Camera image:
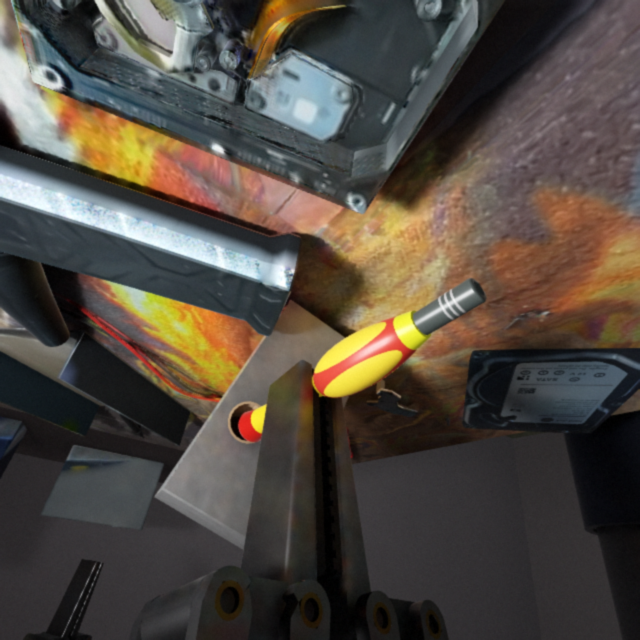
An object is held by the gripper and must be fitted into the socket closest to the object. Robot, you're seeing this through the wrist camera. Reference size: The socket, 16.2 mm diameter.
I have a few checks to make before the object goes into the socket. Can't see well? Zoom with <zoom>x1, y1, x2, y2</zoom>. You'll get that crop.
<zoom>200, 380, 300, 480</zoom>
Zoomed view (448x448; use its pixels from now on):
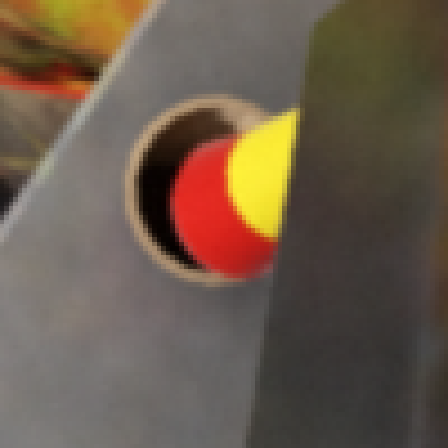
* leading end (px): [226, 214]
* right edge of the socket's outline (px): [298, 196]
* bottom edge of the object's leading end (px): [225, 283]
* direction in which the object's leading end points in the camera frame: [-0.64, 0.49, 0.59]
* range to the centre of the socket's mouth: 17.4 cm
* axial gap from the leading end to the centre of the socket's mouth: 4.5 mm
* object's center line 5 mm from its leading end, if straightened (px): [240, 202]
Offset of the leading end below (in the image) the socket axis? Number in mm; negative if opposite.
3.5
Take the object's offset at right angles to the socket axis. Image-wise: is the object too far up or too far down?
Too far down
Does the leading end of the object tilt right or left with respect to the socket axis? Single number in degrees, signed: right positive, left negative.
-15.6
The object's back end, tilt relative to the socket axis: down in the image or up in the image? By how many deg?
up, 8.3°
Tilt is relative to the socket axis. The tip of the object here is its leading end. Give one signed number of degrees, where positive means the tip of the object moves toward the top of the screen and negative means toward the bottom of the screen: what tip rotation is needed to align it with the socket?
8.3
